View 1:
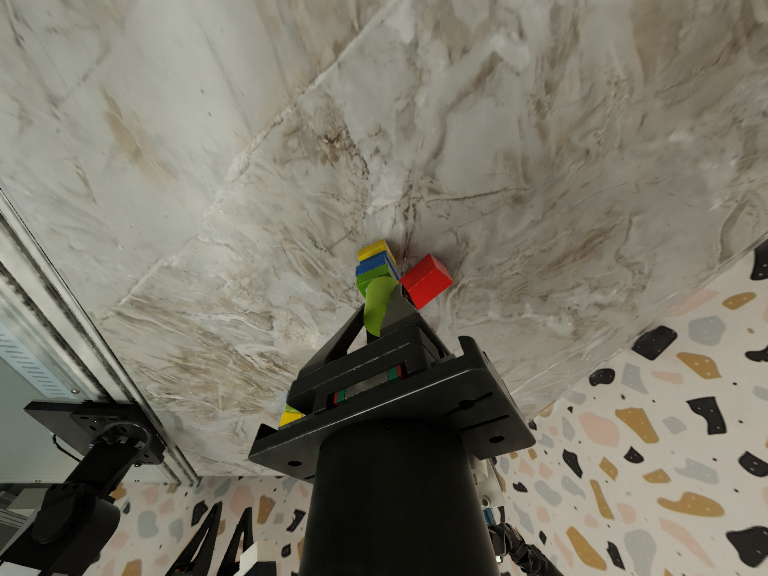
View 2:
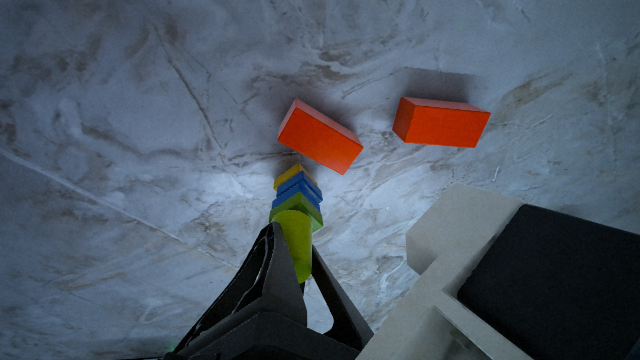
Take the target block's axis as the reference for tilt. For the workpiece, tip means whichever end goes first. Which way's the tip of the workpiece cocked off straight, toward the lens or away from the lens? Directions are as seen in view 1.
Away

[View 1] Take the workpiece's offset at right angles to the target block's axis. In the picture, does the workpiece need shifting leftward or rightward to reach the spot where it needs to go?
It needs shifting leftward.

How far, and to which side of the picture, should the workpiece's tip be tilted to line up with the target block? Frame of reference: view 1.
4° to the left

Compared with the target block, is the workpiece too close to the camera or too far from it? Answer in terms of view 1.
Too close

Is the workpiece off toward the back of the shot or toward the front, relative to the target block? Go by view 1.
Toward the front

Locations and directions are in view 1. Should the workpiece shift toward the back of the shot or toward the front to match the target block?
Toward the back
